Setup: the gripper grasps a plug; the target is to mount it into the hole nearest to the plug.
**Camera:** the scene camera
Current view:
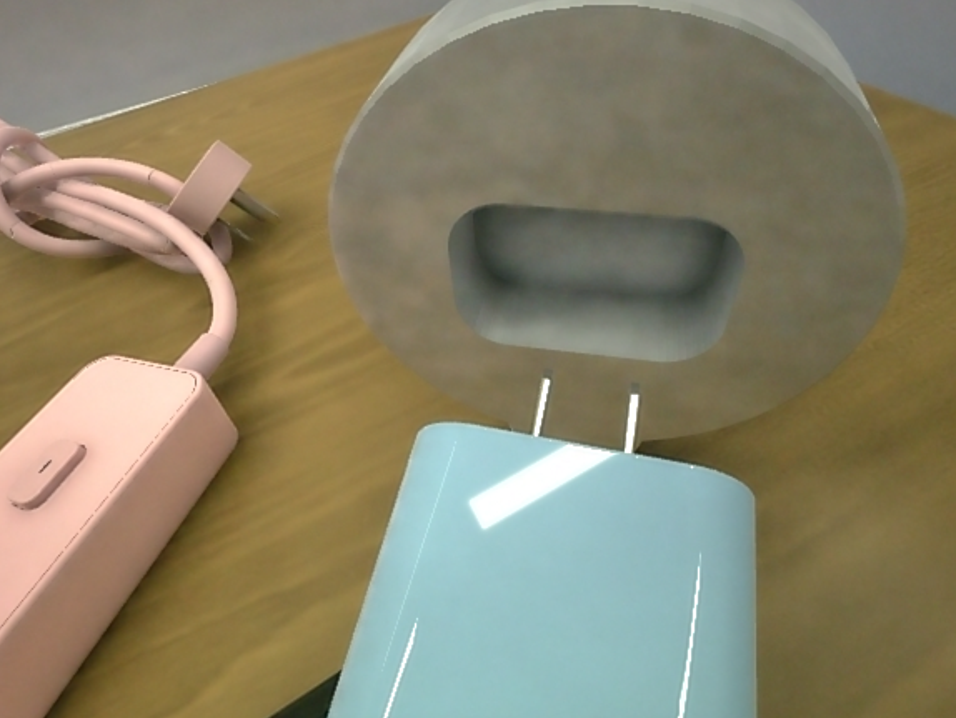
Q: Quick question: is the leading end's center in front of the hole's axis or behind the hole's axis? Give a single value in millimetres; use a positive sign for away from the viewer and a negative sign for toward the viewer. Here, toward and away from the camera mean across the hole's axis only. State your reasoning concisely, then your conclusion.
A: Leading end at [591, 380], hole at [586, 289]
Gap along the axis ≈ 19.6 mm
Pushed straight in, it lands at [600, 292]
Its miss has a component of 1.0 px away from the viewer
Scale that way ≈ 4.29 px/mm
Offset = 1.0 / 4.29 = 0.2 mm
Answer: +0.2
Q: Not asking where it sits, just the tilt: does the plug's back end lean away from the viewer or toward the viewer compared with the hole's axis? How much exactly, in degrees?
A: 10 degrees away
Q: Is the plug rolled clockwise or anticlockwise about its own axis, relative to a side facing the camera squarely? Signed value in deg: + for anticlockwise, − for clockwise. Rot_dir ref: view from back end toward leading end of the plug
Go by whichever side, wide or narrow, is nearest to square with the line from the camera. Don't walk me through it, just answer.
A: +1
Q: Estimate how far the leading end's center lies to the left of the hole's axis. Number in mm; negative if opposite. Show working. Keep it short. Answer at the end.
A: Leading end at [591, 380], hole at [586, 289]
Gap along the axis ≈ 19.6 mm
Pushed straight in, it lands at [600, 292]
Its miss has a component of 13.5 px to the right
Scale that way ≈ 5.9 px/mm
Offset = 13.5 / 5.9 = 2.3 mm
Answer: -2.3
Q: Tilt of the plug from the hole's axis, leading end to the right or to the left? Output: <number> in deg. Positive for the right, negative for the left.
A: +3
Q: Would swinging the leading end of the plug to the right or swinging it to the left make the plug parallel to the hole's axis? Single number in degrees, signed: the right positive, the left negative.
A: -3
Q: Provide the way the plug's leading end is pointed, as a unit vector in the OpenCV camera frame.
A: [0.23, -0.82, 0.53]
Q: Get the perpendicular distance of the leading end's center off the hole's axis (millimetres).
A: 2.3
